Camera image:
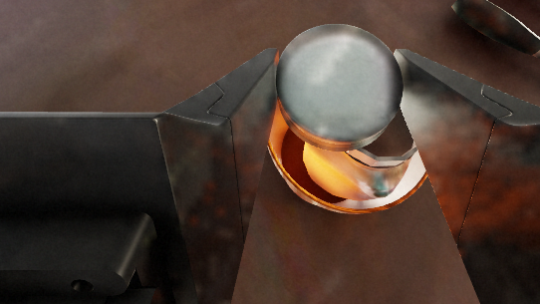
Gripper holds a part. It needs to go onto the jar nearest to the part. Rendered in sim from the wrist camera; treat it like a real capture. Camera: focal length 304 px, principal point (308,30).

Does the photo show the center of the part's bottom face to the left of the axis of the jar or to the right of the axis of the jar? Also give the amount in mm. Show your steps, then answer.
Lower end at (335,90), jar at (381,109)
Gap along the axis ≈ 4.2 mm
Pushed straight on, it lands at (333,94)
Its miss has a component of 46.8 px left
Scale that way ≈ 2.67 px/mm
Offset = 46.8 / 2.67 = 17.5 mm
So: left, 17.5 mm
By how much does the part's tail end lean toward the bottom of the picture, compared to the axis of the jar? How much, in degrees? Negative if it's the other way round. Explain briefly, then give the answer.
Lower end at (335,90)
10 mm back along its center line: (338,78)
If it were straight, that would be at (340,78)
The difference has a component of 0.3 px toward the bottom of the picture
At about 2.77 px/mm, that's 0.3 / 2.77 = 0.1 mm
Its tail end leans asin(0.1 / 10) = 1° that way, so its lower end points toward the top of the picture
So: 1
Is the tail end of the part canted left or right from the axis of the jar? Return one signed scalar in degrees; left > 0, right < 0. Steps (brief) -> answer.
Lower end at (335,90)
10 mm back along its center line: (338,78)
If it were straight, that would be at (340,78)
The difference has a component of 2.0 px left
At about 2.98 px/mm, that's 2.0 / 2.98 = 0.7 mm
Its tail end leans asin(0.7 / 10) = 4° that way, so its lower end points right
So: 4
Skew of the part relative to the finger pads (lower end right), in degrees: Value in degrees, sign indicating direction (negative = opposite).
-1
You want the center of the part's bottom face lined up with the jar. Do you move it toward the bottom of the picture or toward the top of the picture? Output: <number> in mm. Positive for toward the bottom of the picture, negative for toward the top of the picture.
5.2
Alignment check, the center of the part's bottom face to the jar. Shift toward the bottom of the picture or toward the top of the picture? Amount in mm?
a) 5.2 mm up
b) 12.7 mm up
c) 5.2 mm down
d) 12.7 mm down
c
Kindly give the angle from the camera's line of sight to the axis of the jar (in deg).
27°
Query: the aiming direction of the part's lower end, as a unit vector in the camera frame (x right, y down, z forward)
[-0.02, 0.55, 0.84]
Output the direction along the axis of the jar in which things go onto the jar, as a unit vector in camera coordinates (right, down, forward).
[-0.09, 0.55, 0.83]
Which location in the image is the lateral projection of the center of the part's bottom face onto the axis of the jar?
(385,105)
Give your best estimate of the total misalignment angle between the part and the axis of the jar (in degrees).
4°
